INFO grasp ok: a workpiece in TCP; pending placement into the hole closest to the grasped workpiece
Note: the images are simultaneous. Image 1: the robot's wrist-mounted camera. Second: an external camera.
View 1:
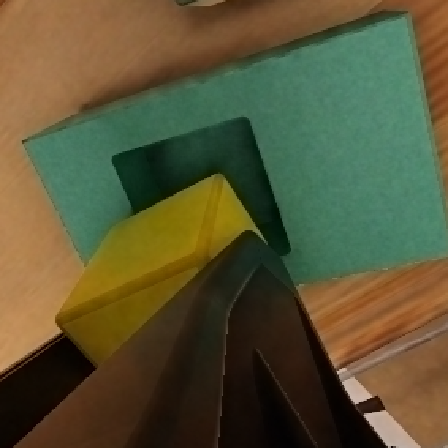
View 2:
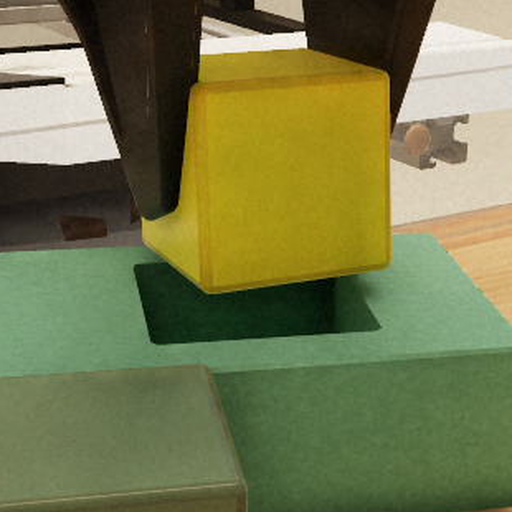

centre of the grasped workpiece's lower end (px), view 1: (201, 251)
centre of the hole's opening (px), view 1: (201, 205)
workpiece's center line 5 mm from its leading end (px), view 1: (197, 265)
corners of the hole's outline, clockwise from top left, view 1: (109, 156), (247, 114), (292, 253), (164, 280)
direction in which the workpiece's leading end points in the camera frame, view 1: [0.10, -0.41, 0.90]
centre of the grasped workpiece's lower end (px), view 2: (263, 258)
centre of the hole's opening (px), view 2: (251, 295)
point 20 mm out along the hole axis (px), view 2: (252, 159)
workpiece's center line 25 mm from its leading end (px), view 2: (258, 91)
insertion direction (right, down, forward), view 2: [-0.04, 0.96, 0.28]
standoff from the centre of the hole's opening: 2.0 mm
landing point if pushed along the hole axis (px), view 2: (263, 271)
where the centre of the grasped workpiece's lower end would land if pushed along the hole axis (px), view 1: (202, 246)
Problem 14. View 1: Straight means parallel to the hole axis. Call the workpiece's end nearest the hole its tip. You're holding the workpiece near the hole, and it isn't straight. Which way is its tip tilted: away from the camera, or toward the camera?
toward
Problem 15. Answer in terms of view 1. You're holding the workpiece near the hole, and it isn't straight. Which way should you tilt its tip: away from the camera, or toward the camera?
away
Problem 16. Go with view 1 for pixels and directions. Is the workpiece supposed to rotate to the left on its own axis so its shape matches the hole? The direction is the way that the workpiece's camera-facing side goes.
no
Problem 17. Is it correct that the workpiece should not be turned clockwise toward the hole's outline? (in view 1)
No
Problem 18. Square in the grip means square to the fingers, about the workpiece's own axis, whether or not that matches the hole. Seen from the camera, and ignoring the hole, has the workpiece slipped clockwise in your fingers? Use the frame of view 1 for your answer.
Yes
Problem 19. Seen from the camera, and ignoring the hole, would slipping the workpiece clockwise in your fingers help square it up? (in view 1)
No
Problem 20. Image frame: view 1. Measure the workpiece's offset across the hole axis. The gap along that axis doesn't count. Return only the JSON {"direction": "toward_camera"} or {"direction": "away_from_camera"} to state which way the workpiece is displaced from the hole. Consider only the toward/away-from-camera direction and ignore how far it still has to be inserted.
{"direction": "away_from_camera"}
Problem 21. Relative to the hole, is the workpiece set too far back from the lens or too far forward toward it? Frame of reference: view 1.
Too far back from the lens, 9.7 mm.
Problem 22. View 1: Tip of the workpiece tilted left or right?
Left
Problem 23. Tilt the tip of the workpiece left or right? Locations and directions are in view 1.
Right
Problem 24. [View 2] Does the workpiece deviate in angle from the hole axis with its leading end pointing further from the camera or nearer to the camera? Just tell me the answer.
nearer
